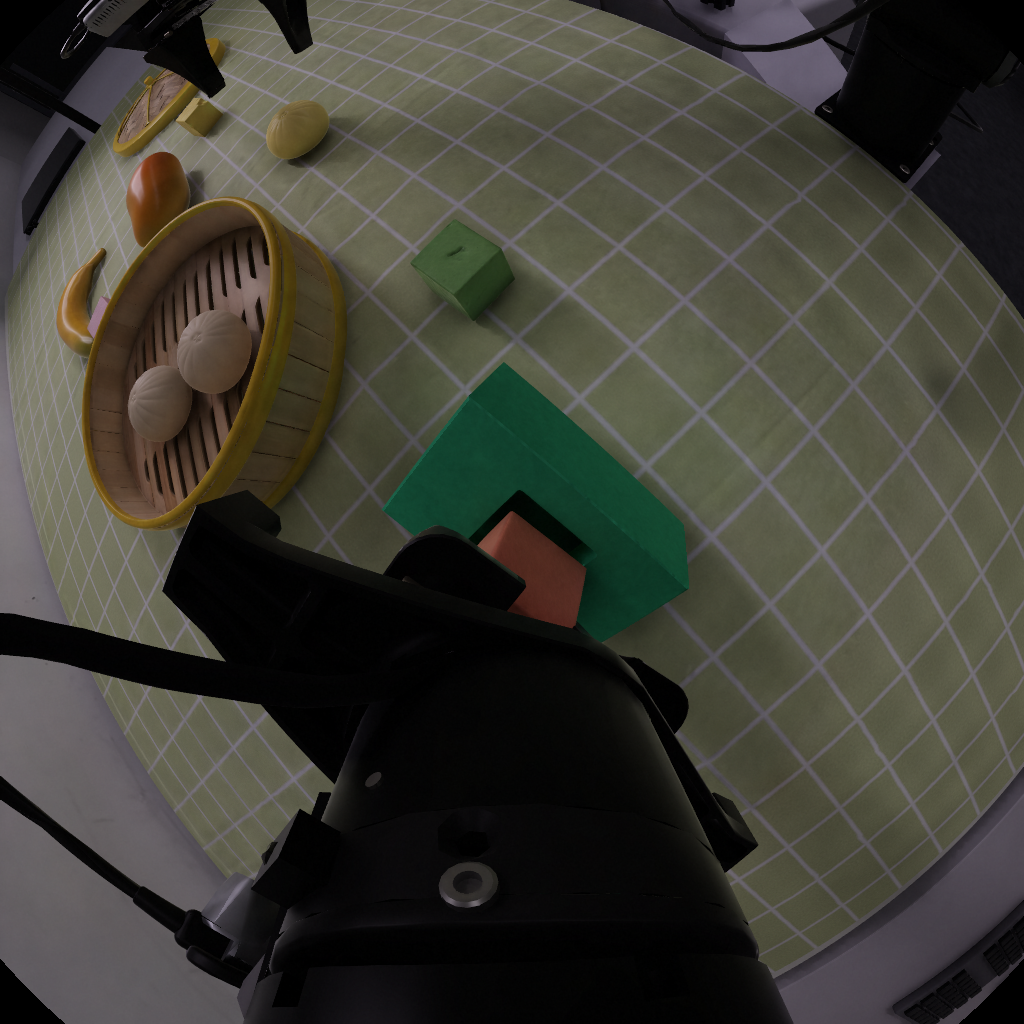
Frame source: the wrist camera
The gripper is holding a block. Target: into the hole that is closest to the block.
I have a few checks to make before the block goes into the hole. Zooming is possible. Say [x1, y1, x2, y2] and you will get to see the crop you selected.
[400, 390, 680, 670]
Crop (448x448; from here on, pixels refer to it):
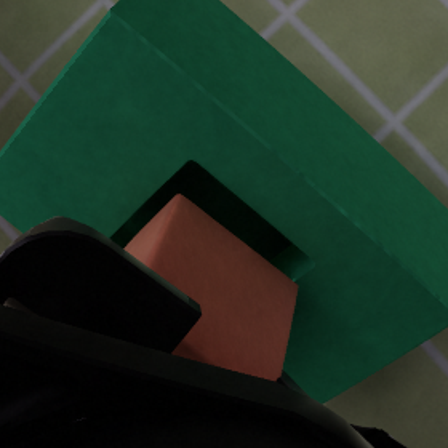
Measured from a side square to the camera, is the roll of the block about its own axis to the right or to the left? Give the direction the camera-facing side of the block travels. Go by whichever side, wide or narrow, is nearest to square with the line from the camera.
right
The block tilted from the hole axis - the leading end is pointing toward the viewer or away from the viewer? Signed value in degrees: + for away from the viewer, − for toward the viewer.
0
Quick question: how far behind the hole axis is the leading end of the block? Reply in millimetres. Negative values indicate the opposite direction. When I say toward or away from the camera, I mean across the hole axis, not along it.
6.8
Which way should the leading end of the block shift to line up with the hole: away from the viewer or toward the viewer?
toward
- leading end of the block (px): (193, 283)
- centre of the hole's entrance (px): (201, 258)
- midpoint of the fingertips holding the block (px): (156, 341)
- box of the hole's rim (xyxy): [93, 157, 318, 343]
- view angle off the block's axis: 42°
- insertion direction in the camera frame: [0.24, -0.53, 0.81]
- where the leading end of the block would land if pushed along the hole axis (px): (194, 280)
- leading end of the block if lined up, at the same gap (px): (200, 261)
